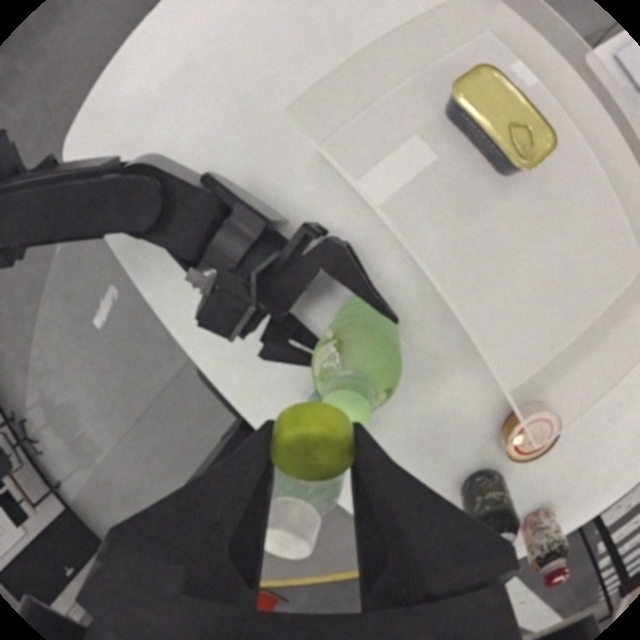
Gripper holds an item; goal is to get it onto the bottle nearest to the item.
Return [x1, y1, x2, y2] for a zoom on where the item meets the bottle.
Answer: [240, 310, 430, 500]
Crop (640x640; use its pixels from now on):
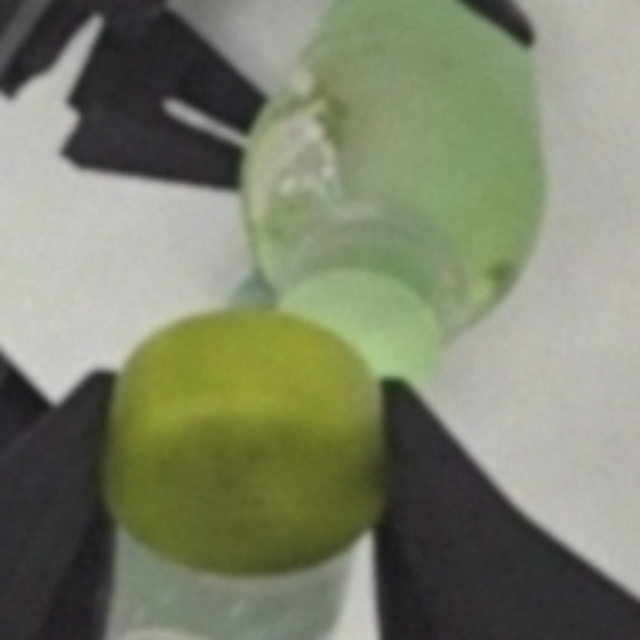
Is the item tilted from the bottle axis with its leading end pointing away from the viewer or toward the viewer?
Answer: Toward
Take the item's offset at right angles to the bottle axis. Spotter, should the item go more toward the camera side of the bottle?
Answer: No
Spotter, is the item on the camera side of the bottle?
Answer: Yes
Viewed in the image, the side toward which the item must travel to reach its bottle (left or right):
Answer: Right
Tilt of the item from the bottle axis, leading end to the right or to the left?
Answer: Left
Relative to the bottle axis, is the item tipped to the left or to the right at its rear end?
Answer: Right
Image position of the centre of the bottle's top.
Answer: (356, 343)
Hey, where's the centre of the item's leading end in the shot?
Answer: (247, 411)
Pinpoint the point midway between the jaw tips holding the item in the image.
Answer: (247, 414)
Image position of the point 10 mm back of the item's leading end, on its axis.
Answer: (244, 476)
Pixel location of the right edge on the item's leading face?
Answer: (377, 429)
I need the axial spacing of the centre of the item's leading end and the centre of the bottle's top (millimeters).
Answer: 36
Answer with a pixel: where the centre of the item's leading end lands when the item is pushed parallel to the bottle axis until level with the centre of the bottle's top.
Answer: (304, 261)
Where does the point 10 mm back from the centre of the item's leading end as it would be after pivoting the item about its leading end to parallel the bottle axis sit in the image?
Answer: (225, 467)
